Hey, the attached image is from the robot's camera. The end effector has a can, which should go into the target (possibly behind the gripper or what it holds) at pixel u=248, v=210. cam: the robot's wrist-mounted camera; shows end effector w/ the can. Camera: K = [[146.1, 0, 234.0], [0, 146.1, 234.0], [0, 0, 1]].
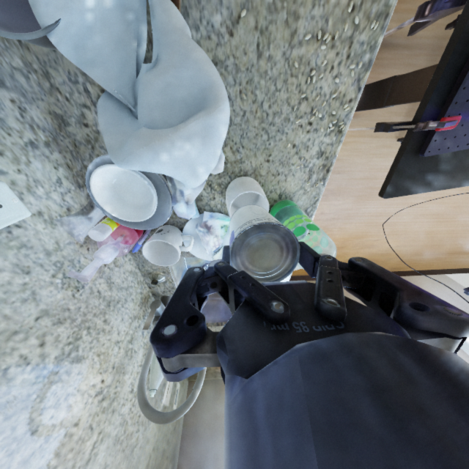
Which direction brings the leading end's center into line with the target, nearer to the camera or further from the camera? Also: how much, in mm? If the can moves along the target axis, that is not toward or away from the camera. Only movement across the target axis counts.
Can't tell exactly from this view: somewhere between 4 mm further and 15 mm further. I'd look again from closer, or from another side.

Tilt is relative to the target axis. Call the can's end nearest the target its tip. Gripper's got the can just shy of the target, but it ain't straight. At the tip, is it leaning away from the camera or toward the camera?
Away

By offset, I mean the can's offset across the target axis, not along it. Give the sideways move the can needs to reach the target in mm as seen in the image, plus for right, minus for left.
+6 mm

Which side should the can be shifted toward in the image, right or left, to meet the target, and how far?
Right, 6 mm
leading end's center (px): (250, 225)
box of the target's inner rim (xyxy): [229, 192, 267, 226]
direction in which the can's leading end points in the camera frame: [-0.03, -0.35, 0.94]

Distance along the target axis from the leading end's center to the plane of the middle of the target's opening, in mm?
Can't tell exactly at this size: probably 48 to 81 mm. A closer look would help.
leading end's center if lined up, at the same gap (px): (254, 227)
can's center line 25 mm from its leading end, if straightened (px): (253, 234)
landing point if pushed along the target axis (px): (245, 209)
